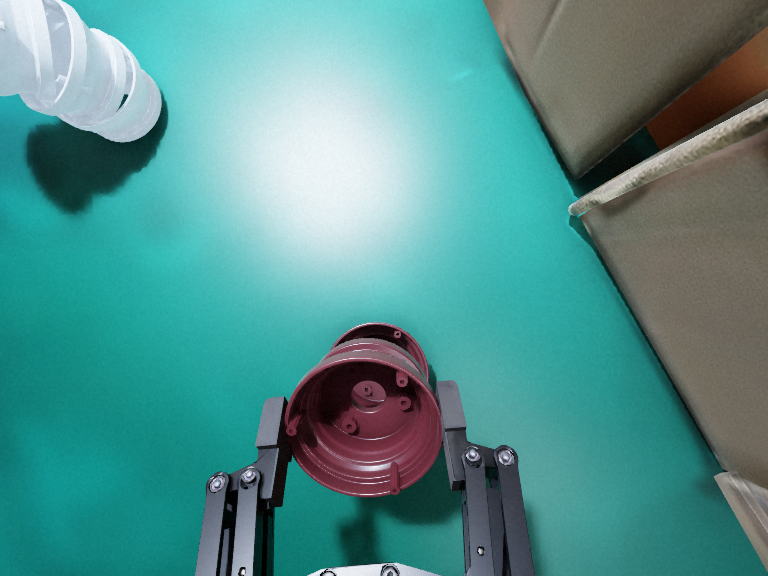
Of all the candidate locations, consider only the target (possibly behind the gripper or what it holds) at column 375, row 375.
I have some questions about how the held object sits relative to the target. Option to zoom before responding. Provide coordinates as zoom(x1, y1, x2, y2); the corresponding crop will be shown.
zoom(290, 270, 490, 470)
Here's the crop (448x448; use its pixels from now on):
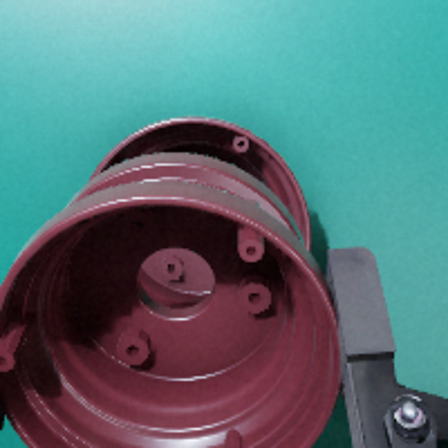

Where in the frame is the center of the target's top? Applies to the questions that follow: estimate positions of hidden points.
[192, 235]

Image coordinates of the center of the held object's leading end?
[177, 274]

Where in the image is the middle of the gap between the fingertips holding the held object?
[164, 312]

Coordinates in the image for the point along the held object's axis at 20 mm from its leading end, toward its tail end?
[168, 334]

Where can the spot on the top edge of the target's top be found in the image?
[192, 115]

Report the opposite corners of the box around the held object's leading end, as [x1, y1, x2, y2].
[48, 151, 308, 387]

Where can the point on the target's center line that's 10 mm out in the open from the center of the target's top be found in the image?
[189, 244]

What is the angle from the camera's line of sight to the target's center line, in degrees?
12.6 degrees

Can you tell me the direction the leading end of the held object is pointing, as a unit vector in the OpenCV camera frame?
[0.04, -0.23, 0.97]

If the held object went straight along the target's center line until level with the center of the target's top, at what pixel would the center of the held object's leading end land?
[190, 234]

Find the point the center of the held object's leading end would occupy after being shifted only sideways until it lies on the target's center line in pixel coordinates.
[180, 275]

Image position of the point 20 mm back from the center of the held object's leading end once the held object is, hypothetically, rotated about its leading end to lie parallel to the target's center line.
[167, 304]

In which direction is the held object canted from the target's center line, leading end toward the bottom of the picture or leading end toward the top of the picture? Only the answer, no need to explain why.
Up

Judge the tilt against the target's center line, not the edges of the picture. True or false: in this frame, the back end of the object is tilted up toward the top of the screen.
False
